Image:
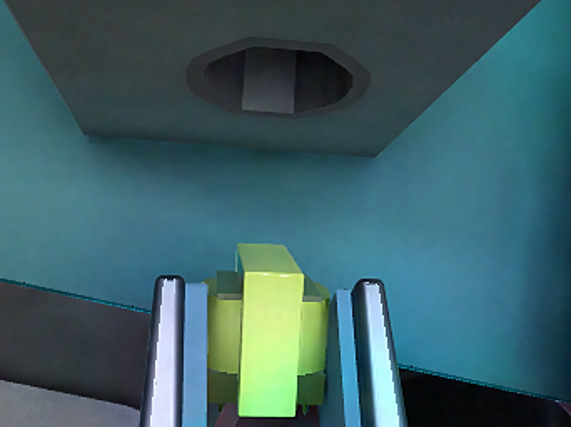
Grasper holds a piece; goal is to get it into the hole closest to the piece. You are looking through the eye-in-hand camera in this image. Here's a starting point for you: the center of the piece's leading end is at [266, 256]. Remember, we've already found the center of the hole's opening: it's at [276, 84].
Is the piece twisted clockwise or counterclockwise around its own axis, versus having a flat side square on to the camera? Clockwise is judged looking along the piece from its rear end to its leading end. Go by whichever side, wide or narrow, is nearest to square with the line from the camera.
clockwise
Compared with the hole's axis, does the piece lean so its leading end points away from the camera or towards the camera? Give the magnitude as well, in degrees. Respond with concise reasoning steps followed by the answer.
If it were straight, the piece would be seen about 84° from end-on
It's seen about 100° from end-on
Its rear end leans 100 - 84 = 16° away from the camera, so its leading end points towards the camera
Answer: towards, 16°
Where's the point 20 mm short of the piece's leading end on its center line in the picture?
[260, 384]
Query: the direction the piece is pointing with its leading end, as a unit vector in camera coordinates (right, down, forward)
[0.05, -0.97, -0.24]
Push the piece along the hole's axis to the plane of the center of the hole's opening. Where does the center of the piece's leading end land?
[276, 79]
